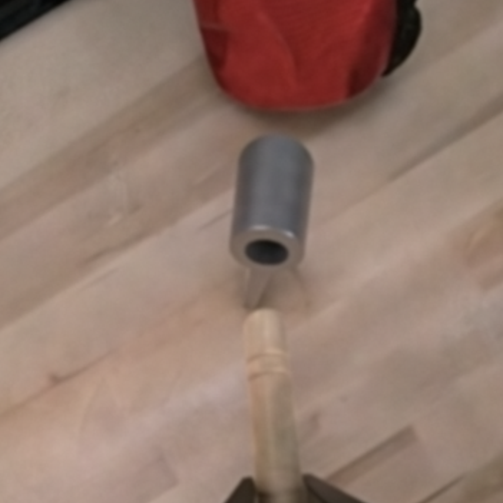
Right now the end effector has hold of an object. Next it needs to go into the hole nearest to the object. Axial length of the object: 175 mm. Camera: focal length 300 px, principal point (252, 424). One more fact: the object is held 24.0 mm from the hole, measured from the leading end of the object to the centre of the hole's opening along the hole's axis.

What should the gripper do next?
Tilt the object's rear end 10.1° left and 12.5° farther from the camera, pivoting on its leading end. Shift the object 1.8 mm left and 2.0 mm closer to the camera. Then push it straight in.
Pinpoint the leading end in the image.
(263, 316)
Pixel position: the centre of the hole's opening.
(266, 253)
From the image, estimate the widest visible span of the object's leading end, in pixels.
37 px
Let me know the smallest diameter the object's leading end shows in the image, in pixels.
20 px
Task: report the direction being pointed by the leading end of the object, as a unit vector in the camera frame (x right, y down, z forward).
[-0.07, -0.98, 0.20]
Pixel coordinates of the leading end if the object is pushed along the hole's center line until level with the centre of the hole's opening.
(270, 256)
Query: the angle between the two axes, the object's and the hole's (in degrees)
16.0°
